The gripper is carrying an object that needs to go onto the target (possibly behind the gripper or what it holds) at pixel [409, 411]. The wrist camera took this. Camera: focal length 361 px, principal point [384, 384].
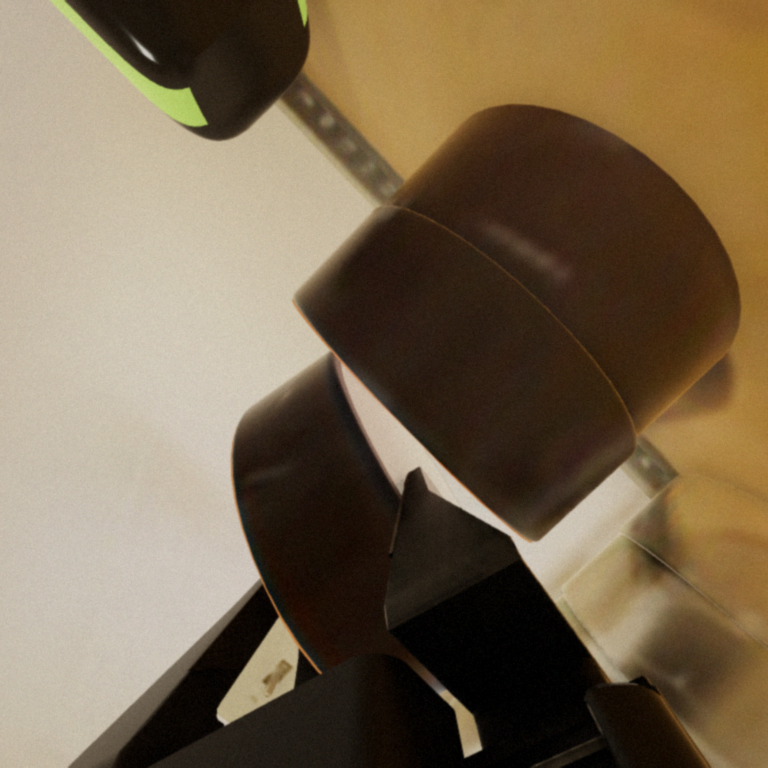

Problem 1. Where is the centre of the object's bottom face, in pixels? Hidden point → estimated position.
[423, 474]
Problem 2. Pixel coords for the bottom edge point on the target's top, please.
[527, 531]
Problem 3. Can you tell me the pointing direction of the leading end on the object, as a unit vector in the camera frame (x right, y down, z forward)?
[0.82, -0.56, -0.10]
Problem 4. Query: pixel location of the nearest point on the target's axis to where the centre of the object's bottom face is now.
[384, 435]
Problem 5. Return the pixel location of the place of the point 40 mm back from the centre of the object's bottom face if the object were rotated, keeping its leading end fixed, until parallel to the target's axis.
[359, 536]
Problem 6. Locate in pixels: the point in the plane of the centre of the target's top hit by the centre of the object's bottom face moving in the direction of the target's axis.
[448, 450]
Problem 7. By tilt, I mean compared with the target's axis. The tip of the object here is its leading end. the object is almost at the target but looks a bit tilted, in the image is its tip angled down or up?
its tip is angled down.
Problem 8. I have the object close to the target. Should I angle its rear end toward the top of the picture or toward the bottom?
Bottom
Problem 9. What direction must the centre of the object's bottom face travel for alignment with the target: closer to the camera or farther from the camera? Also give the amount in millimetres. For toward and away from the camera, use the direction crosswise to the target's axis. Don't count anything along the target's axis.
Unclear from this view: probably between 14 mm closer and 4 mm farther. A closer look or another angle would help.
